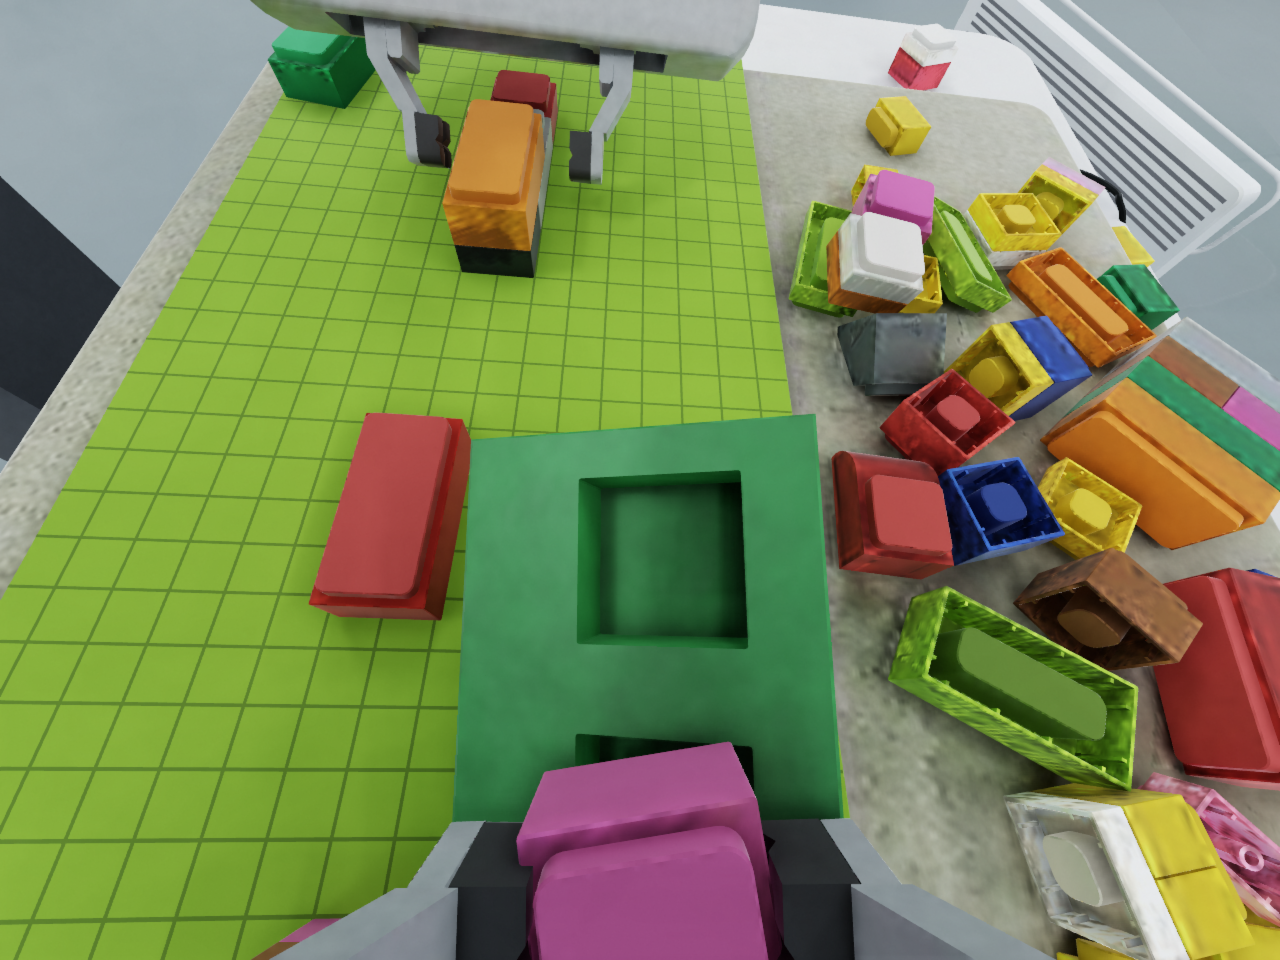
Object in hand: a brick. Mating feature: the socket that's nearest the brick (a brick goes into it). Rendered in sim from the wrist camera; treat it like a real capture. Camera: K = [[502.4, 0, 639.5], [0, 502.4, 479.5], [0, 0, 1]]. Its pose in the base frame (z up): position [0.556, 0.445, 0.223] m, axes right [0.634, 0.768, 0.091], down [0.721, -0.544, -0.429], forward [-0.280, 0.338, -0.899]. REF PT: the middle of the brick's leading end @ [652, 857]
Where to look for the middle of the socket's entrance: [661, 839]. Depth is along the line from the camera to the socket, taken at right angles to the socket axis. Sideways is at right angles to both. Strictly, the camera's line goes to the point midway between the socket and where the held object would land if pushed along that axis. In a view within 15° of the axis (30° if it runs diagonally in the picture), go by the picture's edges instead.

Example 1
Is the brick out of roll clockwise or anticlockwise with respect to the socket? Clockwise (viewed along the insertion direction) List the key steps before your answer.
Across its leading end, its midline runs from [555, 873] to [747, 841]
Matched to the socket, that would run from [555, 858] to [749, 856]
So it's rolled about 8° anticlockwise
So: Anticlockwise

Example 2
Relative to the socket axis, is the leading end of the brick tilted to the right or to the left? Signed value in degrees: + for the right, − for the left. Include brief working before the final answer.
Leading end at [652, 857]
10 mm back along its center line: [653, 900]
If it were straight, that would be at [637, 896]
The difference has a component of 17.6 px to the right
At about 7.43 px/mm, that's 17.6 / 7.43 = 2.4 mm
Its back end leans asin(2.4 / 10) = 14° that way, so its leading end points to the left
So: -14

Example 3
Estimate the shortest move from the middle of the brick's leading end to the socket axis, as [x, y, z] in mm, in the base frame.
[0.3, 0.2, 0.1]

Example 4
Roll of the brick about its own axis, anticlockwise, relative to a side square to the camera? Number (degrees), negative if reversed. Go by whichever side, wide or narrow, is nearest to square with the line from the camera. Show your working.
Across its leading end, its midline runs from [555, 873] to [747, 841]
Square to the camera, that would run from [555, 861] to [749, 853]
So it's rolled about 7° anticlockwise
So: 7

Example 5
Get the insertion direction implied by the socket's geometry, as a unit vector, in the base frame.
[0.00, 0.42, -0.91]

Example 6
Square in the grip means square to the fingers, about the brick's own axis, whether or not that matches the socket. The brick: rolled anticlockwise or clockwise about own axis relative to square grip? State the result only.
Anticlockwise

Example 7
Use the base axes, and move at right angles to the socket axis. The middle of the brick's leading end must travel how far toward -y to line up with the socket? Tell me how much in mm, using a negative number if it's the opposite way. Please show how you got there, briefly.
Move to the right ≈ 0.4 mm, along [0.89, 0.41, 0.19]
Move away from the viewer ≈ -0.1 mm, along [0.45, -0.81, -0.38]
y: 0.4 × 0.41 + -0.1 × -0.81 = 0.2 mm
So: -0.2
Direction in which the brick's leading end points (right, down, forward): [0.00, 0.12, 0.99]
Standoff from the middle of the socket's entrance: 6.0 mm
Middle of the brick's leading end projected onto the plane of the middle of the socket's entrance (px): [659, 838]
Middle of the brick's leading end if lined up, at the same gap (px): [654, 858]
